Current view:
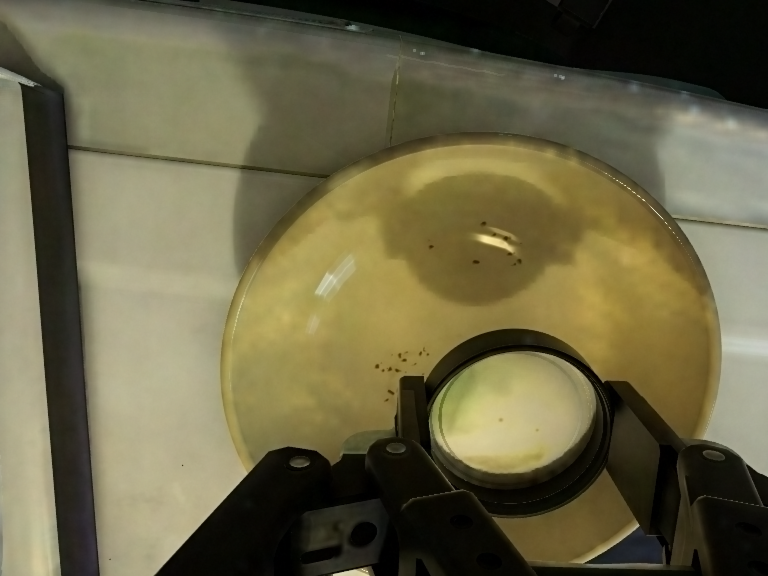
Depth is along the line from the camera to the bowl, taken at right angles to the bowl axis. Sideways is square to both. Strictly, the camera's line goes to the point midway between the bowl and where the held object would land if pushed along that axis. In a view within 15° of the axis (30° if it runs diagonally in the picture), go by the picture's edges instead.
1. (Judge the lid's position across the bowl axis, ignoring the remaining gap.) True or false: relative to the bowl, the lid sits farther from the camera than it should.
True

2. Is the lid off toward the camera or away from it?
away

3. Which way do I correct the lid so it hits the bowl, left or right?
left

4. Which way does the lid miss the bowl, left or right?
right
